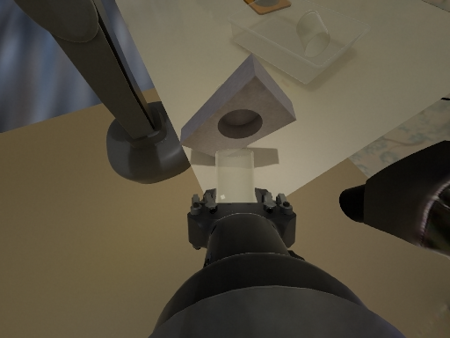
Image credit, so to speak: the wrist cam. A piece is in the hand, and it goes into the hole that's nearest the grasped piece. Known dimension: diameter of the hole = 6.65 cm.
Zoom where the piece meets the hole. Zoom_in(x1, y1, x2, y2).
zoom_in(170, 90, 320, 240)
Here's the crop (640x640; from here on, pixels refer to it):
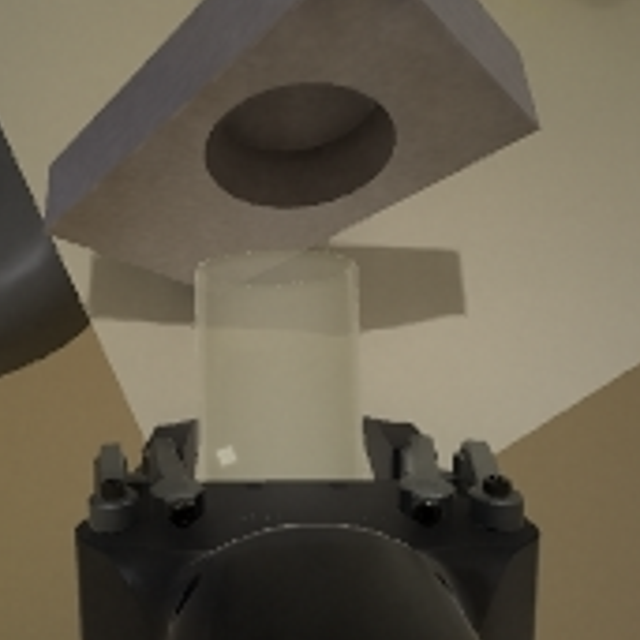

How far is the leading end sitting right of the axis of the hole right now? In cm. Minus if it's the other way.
-1.18

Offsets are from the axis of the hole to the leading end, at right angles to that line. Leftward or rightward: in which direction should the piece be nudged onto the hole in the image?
Rightward

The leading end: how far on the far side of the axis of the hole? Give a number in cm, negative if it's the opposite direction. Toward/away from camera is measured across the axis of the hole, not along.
3.43

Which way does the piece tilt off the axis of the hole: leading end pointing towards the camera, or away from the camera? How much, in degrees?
15° towards

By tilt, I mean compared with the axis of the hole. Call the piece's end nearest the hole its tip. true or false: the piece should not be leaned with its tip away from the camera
false
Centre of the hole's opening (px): (298, 155)
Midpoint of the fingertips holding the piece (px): (278, 423)
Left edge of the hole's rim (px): (205, 164)
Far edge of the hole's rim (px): (300, 207)
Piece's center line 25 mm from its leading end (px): (276, 333)
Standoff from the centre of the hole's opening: 2.65 cm
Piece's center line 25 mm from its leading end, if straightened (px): (278, 328)
